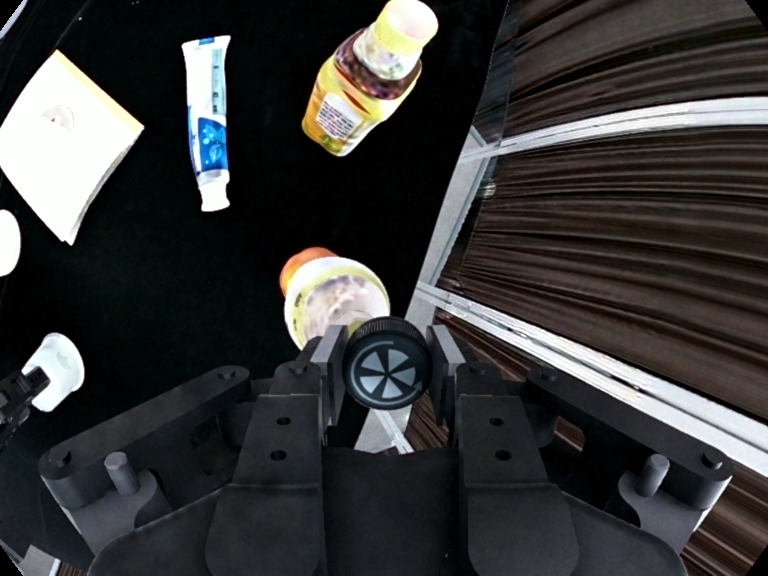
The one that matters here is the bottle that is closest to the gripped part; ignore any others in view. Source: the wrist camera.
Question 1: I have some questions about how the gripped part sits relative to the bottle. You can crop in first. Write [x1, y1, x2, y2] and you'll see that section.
[300, 240, 480, 420]
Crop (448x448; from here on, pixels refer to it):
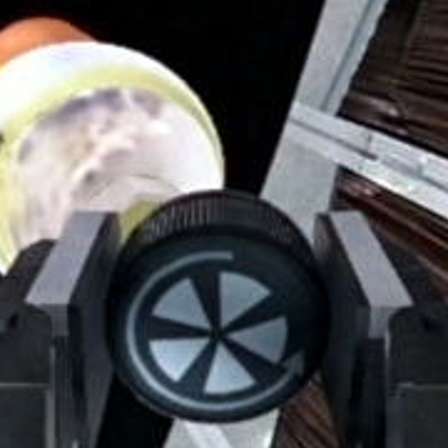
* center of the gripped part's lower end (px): (216, 286)
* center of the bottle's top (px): (151, 256)
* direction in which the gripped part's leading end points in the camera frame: [0.00, -0.21, 0.98]
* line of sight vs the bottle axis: 25 deg
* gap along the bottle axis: 29 mm
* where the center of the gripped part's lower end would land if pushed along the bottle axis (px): (164, 229)
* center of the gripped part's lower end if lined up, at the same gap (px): (200, 318)

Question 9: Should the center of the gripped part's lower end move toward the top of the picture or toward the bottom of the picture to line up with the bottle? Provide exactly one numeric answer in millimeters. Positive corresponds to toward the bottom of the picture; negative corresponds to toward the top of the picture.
5

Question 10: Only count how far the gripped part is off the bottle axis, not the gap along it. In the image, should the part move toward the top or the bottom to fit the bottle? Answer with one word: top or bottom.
bottom
